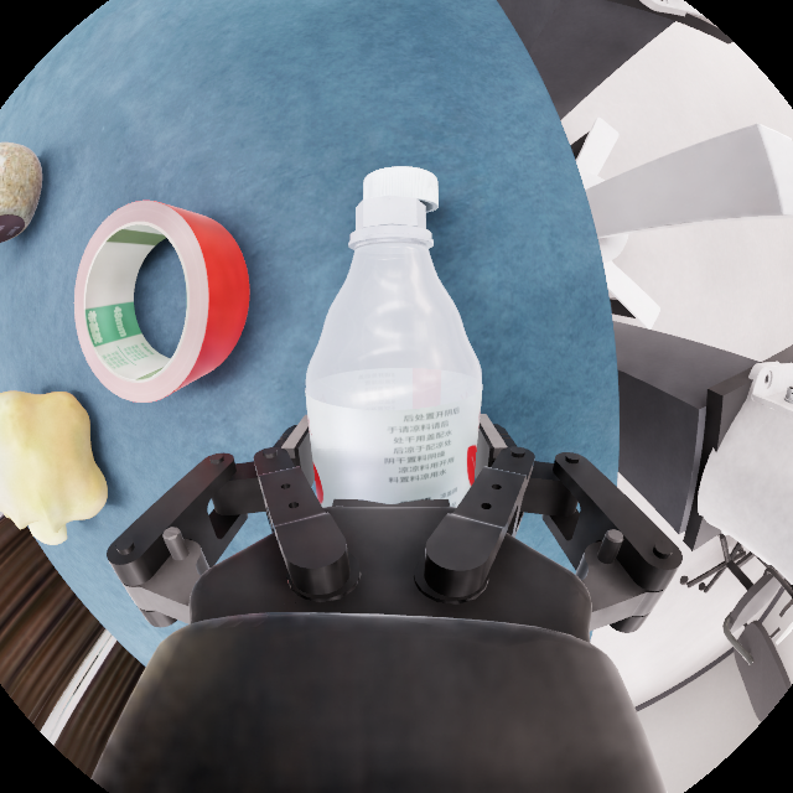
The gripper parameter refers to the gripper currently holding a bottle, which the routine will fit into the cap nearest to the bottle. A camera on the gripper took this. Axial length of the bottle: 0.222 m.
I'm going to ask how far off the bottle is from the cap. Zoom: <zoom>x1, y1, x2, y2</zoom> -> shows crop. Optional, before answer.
<zoom>220, 130, 560, 470</zoom>
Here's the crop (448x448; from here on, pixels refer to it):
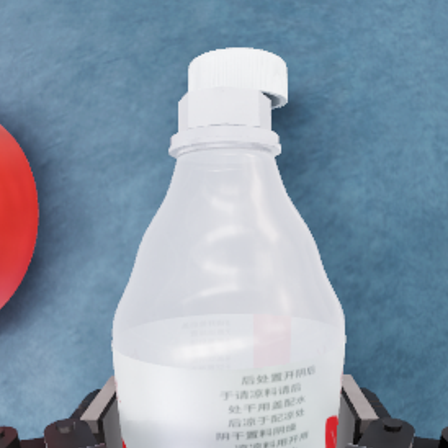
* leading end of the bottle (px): [224, 100]
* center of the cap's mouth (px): [238, 101]
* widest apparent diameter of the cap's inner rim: 87 px
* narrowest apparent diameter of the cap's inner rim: 20 px
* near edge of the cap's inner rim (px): [238, 90]
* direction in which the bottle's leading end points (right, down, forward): [-0.02, -0.97, -0.26]
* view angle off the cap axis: 76°
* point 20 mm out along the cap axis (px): [239, 160]
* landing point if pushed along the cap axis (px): [224, 90]
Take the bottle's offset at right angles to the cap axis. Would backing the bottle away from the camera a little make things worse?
No
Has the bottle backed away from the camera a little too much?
No
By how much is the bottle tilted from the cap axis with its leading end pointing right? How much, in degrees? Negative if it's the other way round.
0
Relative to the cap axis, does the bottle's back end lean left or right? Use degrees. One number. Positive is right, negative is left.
0
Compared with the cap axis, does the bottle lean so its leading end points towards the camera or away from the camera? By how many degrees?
away, 3°
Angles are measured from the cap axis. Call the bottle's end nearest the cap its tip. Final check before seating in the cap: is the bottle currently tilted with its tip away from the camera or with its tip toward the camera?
It is tilted with its tip 3° away from the camera.
